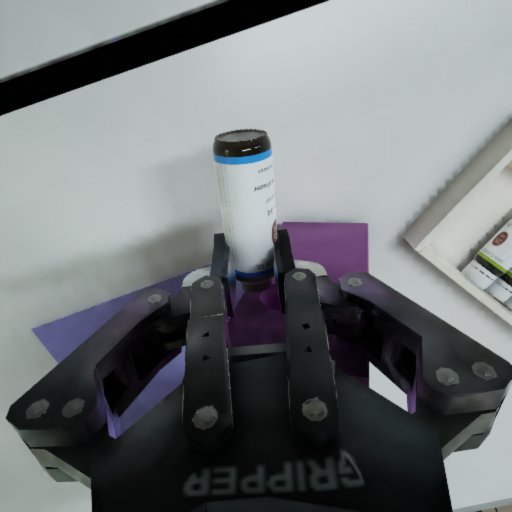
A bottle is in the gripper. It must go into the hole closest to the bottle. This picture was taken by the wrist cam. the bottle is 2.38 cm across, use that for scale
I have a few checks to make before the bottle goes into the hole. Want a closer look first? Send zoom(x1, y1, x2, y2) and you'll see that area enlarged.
zoom(150, 80, 460, 390)
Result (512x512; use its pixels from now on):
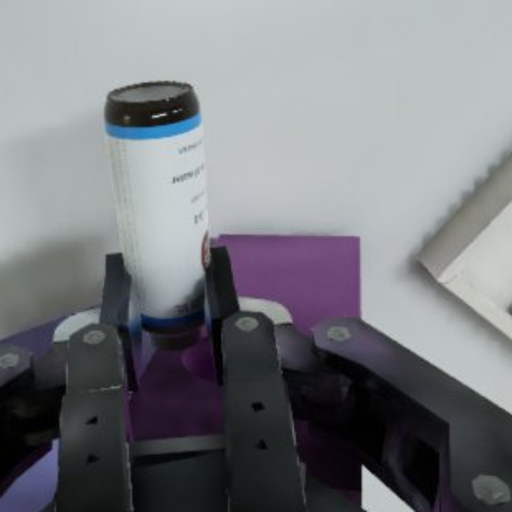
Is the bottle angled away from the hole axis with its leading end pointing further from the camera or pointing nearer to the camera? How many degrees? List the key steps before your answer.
If it were straight, the bottle would be seen about 60° from end-on
It's seen about 55° from end-on
Its rear end leans 60 - 55 = 5° nearer to the camera, so its leading end points further from the camera
Final answer: further, 5°
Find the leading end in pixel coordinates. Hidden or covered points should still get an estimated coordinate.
(175, 334)
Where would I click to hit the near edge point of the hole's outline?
(232, 382)
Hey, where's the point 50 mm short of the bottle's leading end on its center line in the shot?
(158, 176)
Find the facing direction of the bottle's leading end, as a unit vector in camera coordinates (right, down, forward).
[0.08, 0.85, 0.52]
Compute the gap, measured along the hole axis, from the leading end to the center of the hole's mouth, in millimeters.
9.0 mm
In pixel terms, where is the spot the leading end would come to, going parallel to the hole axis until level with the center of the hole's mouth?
(177, 360)
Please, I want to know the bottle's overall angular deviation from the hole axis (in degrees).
6°
